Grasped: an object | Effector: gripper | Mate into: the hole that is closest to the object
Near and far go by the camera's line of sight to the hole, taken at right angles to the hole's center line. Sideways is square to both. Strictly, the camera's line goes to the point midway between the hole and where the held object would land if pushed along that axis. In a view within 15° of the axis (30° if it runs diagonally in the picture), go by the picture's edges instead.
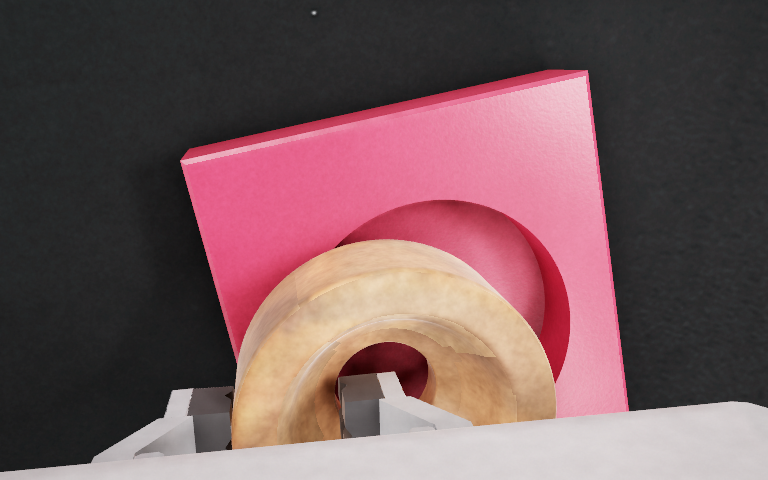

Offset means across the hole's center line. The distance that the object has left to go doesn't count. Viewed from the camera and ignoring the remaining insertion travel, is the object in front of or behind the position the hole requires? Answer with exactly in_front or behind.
behind

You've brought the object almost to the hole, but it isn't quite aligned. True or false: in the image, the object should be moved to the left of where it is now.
False

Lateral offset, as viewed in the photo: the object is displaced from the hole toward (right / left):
Left
